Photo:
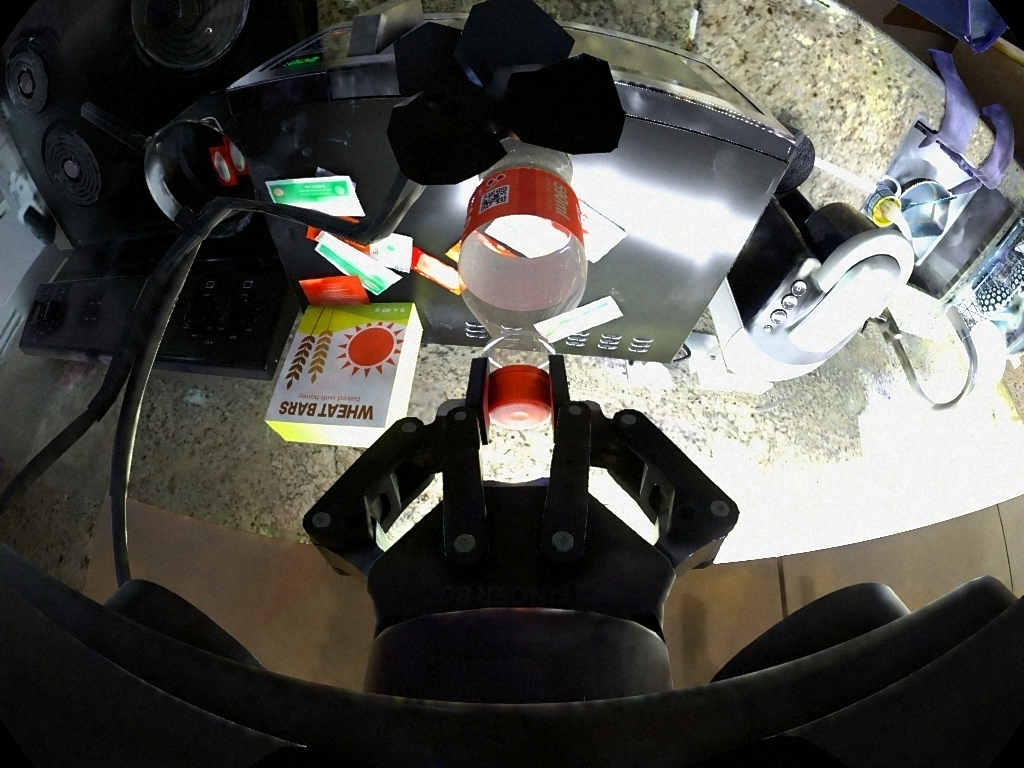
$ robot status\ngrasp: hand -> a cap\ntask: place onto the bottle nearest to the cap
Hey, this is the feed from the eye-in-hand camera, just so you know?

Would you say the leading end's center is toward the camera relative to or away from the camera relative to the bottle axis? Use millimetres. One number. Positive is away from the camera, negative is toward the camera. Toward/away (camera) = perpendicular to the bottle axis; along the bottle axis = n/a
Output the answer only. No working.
3.0
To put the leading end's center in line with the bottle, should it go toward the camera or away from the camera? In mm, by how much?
Toward, 3.0 mm
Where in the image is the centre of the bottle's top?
(519, 355)
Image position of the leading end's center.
(519, 382)
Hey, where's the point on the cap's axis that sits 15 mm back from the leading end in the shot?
(519, 412)
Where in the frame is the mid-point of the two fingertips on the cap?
(518, 371)
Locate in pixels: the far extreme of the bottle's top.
(519, 375)
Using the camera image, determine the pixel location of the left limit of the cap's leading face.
(486, 382)
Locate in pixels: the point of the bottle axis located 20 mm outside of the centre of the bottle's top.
(518, 393)
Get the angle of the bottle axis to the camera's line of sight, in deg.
54.1°
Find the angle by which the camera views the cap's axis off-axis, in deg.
58.4°
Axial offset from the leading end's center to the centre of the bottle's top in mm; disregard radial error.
12.7 mm
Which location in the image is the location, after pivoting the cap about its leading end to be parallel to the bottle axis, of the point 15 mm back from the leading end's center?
(518, 412)
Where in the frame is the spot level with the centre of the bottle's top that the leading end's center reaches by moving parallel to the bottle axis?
(520, 359)
